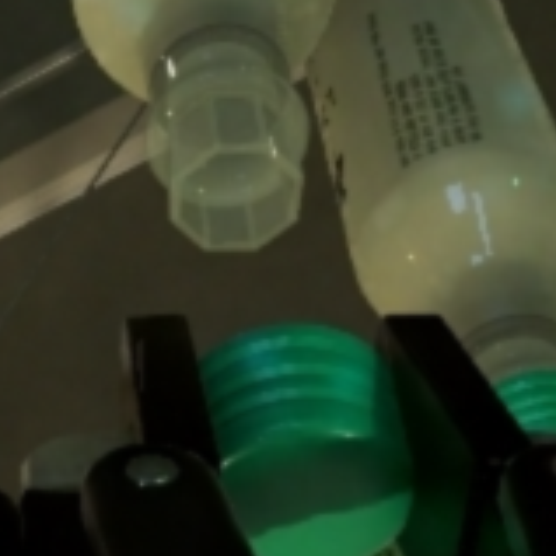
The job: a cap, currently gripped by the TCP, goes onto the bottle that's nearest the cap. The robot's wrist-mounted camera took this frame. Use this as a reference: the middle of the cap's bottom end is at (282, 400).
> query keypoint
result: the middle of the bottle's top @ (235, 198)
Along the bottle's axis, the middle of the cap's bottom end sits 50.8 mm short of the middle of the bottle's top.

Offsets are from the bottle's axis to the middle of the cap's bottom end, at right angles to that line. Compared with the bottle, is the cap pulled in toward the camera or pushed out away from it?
Pulled in
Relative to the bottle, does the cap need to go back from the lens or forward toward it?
Back from the lens, 6.6 mm.
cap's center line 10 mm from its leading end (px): (293, 462)
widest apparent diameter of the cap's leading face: 221 px
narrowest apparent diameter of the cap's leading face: 153 px
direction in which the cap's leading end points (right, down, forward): [0.02, -0.71, 0.71]
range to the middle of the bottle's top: 21.4 cm
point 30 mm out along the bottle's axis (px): (255, 330)
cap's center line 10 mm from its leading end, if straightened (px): (292, 460)
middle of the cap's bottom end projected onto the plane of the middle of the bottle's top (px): (243, 159)
